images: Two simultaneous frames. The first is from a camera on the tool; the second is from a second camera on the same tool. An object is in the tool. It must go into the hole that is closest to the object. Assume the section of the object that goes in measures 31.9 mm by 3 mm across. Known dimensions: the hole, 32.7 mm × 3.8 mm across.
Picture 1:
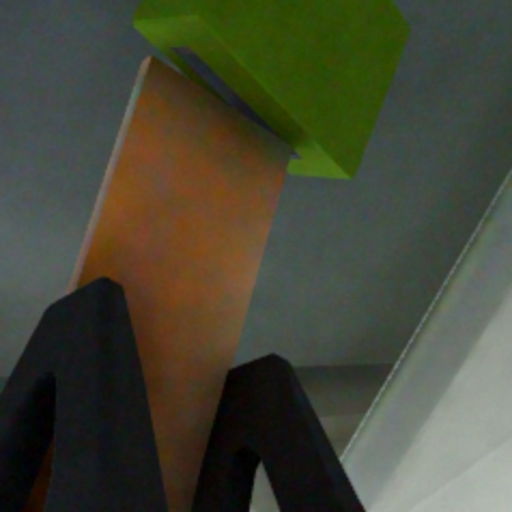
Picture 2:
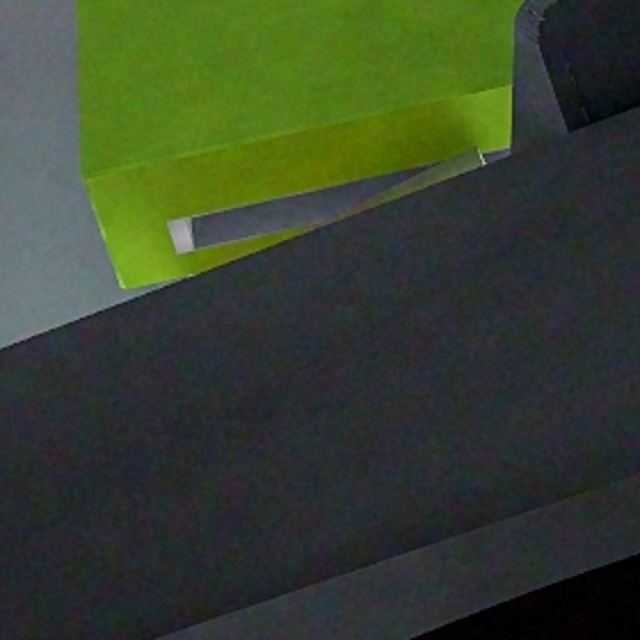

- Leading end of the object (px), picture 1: (221, 104)
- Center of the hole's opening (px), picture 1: (241, 108)
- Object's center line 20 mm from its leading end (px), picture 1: (189, 208)
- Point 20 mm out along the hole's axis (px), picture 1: (199, 211)
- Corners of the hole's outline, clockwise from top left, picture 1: (177, 53), (194, 52), (298, 155), (281, 154)
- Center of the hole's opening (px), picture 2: (353, 198)
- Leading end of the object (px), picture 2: (334, 228)
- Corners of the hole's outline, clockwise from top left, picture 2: (184, 219), (516, 146), (520, 177), (193, 248)
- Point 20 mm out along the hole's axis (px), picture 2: (383, 335)
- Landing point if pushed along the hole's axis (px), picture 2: (333, 223)
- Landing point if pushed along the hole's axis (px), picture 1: (223, 100)
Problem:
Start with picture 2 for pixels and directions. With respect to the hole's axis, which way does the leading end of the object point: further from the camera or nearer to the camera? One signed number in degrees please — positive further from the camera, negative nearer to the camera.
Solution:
8
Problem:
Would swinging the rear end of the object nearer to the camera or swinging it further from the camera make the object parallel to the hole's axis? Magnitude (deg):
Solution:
8° further
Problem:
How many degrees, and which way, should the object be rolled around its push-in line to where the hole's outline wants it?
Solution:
16° clockwise.
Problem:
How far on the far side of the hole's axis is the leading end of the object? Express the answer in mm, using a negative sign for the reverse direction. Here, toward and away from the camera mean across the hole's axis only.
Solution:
3
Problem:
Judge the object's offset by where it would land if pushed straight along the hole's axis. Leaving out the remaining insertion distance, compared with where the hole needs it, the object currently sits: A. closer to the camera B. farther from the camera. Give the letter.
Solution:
B
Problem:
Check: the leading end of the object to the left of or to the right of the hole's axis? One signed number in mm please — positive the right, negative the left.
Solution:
-2
